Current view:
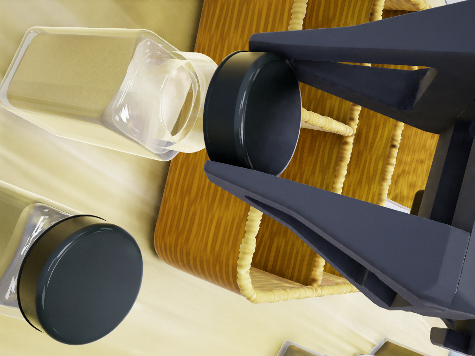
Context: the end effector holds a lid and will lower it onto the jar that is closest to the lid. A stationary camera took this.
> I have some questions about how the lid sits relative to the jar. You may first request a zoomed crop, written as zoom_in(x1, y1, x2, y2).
zoom_in(110, 0, 380, 270)
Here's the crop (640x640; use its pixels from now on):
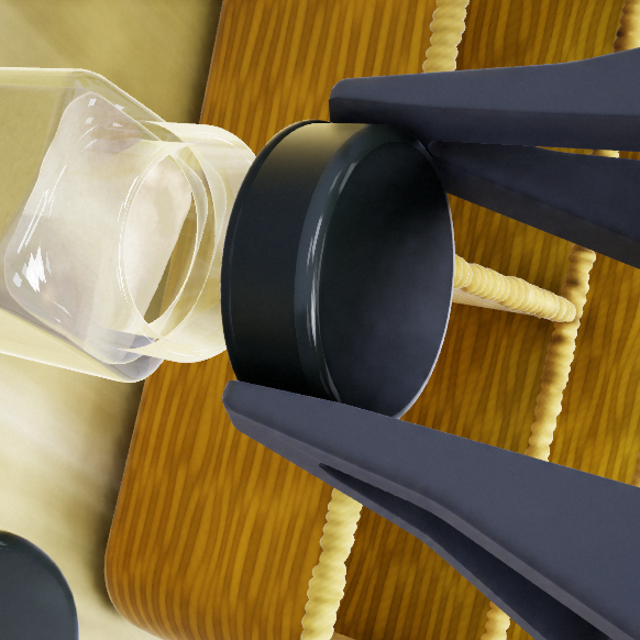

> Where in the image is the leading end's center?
[307, 275]

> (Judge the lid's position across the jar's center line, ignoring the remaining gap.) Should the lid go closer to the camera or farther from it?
Farther

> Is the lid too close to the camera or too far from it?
Too close

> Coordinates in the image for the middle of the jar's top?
[203, 247]

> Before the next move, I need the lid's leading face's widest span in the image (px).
308

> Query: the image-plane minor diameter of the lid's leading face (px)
162

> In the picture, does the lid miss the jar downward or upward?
It misses downward in the picture.

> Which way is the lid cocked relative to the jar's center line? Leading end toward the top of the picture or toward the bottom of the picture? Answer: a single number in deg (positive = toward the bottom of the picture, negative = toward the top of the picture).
3

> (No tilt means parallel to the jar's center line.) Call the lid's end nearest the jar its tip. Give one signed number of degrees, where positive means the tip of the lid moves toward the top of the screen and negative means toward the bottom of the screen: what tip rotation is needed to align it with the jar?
3

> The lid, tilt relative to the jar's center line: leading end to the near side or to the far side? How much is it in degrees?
8° to the near side

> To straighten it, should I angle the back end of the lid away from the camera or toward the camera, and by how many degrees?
Toward the camera, 8 degrees

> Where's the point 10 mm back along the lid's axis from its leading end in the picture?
[368, 280]
